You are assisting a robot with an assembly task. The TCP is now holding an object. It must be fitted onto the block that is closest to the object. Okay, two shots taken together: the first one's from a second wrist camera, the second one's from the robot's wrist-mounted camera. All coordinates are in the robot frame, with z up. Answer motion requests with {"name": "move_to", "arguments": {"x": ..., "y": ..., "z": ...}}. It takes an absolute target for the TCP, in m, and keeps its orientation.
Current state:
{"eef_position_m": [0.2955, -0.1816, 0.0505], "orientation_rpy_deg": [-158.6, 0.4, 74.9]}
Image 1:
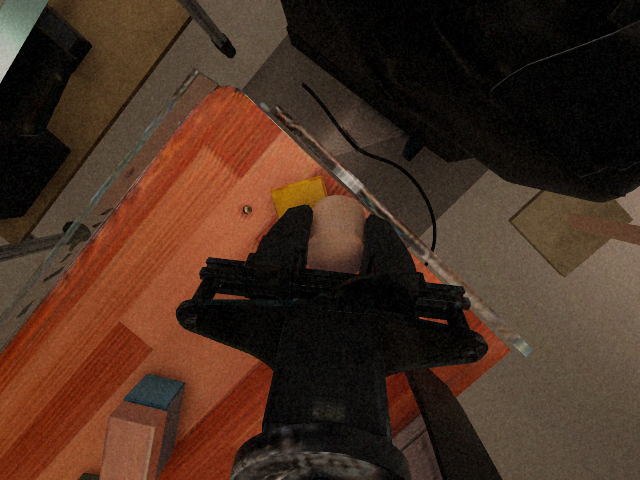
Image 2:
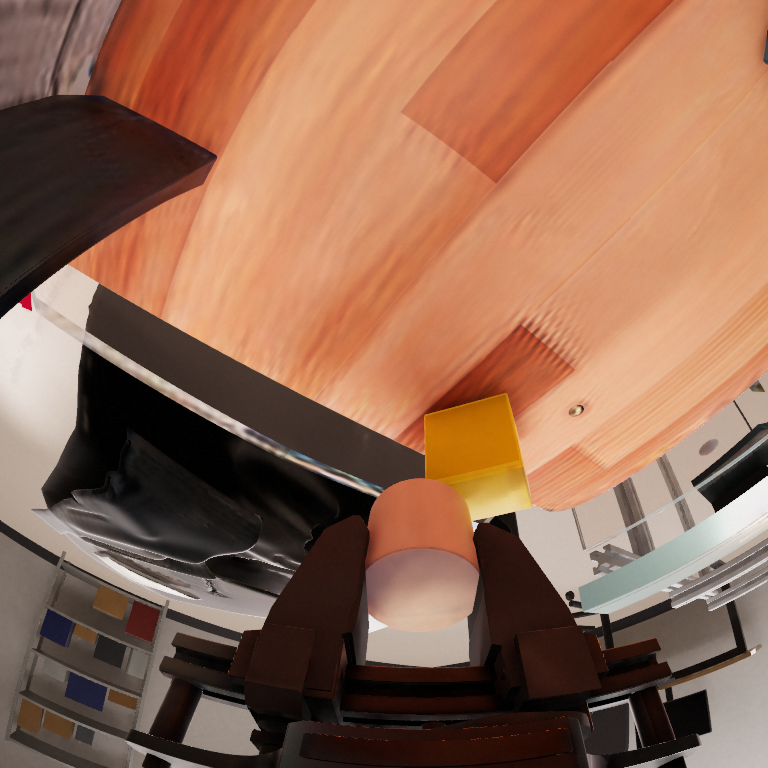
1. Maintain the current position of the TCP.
{"name": "move_to", "arguments": {"x": 0.2955, "y": -0.1816, "z": 0.0505}}
